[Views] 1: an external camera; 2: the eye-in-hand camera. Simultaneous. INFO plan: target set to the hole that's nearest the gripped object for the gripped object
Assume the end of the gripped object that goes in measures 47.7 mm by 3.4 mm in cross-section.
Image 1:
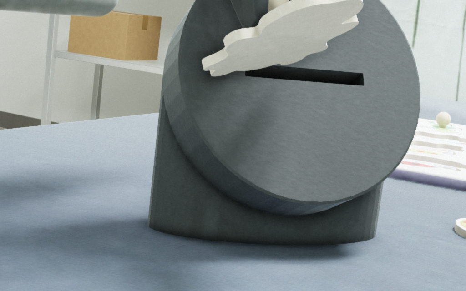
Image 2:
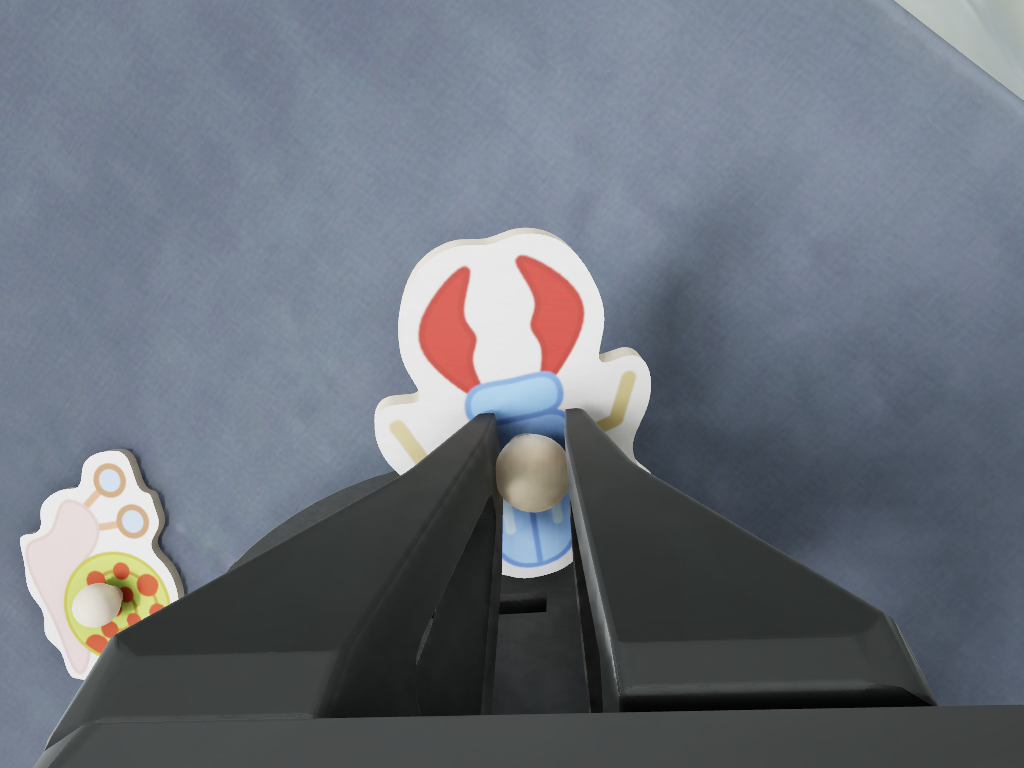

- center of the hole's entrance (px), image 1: (305, 74)
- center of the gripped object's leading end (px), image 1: (252, 65)
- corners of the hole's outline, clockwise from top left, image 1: (244, 63), (363, 73), (364, 85), (245, 76)
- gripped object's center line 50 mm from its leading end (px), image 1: (309, 17)
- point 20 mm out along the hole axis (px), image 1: (328, 56)
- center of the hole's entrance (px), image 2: (422, 608)
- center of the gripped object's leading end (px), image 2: (541, 571)
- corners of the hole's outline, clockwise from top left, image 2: (307, 605), (546, 591), (546, 611), (300, 626)
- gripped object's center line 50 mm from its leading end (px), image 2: (502, 335)
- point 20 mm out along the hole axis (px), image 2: (401, 532)
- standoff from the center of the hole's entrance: 7.0 mm
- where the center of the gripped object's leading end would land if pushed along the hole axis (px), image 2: (545, 597)
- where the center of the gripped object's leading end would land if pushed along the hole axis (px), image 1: (245, 72)
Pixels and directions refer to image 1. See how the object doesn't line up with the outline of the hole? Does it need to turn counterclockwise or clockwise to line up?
clockwise
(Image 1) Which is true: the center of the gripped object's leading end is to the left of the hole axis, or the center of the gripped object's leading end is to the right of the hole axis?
left
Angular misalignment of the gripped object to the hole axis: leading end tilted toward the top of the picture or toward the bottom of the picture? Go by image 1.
up
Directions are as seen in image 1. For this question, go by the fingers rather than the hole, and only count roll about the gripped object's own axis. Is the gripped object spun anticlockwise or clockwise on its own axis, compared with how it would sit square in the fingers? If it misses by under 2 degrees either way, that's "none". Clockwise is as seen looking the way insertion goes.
anticlockwise
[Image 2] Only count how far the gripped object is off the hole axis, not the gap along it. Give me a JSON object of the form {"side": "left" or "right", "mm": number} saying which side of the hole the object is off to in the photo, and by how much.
{"side": "right", "mm": 24.0}
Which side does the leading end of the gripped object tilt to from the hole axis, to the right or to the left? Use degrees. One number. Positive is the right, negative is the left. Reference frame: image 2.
-0.5
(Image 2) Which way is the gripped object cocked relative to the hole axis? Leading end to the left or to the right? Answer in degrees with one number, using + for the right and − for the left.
-0.5
